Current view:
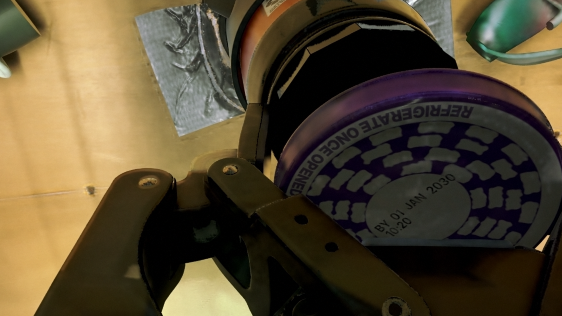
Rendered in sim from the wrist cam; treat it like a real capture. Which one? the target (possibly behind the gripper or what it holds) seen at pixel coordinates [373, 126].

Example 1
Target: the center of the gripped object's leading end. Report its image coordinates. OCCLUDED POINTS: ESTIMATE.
(410, 188)

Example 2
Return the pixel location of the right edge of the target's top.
(466, 121)

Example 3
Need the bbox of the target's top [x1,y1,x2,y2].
[276, 28, 467, 208]

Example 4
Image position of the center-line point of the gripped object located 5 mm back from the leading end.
(414, 202)

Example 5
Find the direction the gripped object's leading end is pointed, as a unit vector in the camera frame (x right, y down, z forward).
[0.01, -0.62, 0.78]

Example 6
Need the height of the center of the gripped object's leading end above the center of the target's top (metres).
0.0336

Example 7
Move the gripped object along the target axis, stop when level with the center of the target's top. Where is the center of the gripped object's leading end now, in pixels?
(372, 131)

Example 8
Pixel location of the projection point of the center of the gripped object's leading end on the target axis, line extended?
(412, 182)

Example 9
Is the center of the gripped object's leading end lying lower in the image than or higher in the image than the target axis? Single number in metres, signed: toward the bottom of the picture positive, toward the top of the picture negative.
+0.0016

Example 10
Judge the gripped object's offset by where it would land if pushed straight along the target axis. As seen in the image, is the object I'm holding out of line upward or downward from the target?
downward

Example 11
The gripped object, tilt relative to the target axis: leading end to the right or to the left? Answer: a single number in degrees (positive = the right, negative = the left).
+7.5

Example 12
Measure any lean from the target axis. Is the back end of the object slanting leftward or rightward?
It slants leftward.

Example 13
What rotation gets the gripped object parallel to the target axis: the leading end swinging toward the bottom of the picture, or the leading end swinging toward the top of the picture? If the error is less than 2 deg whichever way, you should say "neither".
Down

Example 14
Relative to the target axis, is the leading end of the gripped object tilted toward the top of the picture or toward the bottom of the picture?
Up
